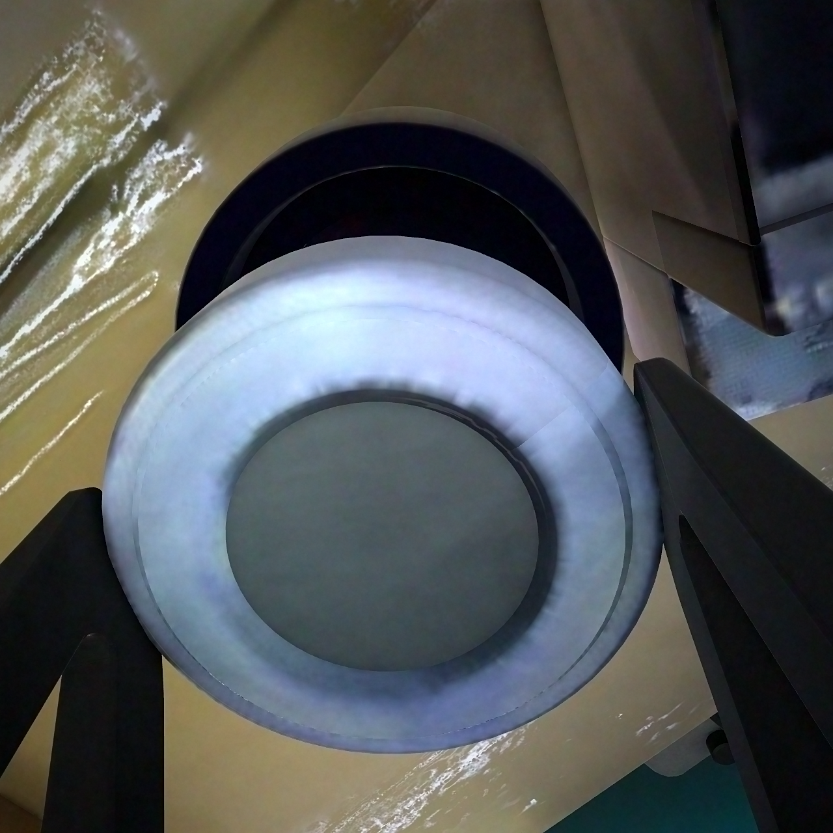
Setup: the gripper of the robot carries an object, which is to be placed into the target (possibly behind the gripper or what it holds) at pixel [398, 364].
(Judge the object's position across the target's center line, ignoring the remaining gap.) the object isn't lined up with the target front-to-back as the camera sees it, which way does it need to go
forward, toward the camera
